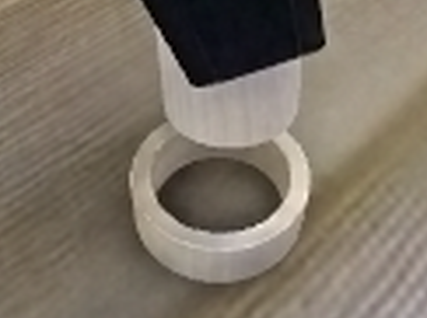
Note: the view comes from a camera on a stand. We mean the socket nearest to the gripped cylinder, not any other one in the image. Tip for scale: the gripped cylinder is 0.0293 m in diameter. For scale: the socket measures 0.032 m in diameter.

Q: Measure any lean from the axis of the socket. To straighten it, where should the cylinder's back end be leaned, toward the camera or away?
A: It should be leaned toward the camera.
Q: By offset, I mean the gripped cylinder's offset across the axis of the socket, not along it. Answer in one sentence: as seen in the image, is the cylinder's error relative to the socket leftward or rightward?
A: Its error is rightward.
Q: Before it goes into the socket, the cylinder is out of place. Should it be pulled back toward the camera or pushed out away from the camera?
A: Pulled back
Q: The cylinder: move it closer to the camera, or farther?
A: Closer
